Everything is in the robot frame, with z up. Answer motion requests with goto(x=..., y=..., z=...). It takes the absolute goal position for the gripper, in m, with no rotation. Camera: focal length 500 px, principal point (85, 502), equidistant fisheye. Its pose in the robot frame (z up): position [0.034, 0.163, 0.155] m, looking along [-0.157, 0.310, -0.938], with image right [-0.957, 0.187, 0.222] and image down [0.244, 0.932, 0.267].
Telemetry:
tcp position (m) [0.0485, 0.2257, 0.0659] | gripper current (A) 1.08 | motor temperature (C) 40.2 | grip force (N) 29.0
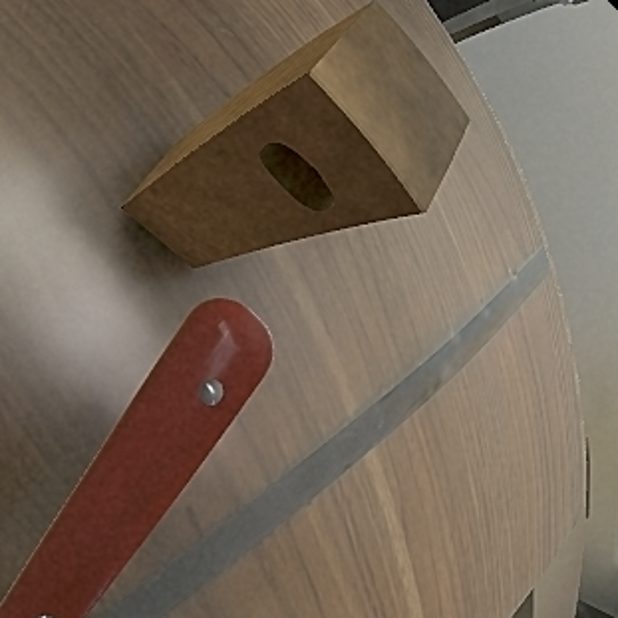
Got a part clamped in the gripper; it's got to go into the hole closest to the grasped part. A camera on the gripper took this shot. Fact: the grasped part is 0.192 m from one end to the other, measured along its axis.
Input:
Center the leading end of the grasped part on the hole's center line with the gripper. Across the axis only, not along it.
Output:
goto(x=0.0526, y=0.2213, z=0.0617)

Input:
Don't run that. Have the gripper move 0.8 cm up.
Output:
goto(x=0.0485, y=0.2257, z=0.0739)
